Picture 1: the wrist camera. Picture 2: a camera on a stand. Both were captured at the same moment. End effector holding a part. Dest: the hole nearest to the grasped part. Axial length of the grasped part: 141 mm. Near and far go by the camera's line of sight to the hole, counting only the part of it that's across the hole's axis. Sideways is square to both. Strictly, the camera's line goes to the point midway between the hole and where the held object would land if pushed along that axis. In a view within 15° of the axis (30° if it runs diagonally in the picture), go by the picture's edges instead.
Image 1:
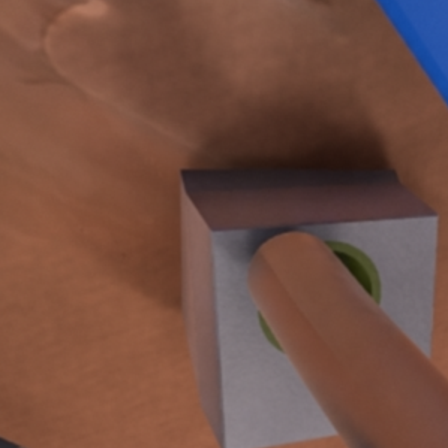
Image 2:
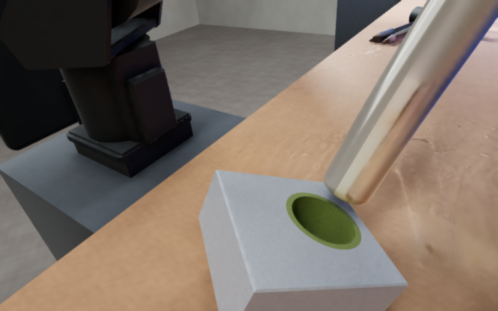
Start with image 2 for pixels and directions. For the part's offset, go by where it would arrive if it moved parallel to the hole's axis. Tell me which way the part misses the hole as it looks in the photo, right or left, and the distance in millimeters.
Right, 1 millimeter
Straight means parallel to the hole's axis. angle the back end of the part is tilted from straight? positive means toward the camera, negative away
-3°
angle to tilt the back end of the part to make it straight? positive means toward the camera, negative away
+3°
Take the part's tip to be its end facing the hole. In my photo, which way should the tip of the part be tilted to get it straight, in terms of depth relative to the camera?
Away from the camera
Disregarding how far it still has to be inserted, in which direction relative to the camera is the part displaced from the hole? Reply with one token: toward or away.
away
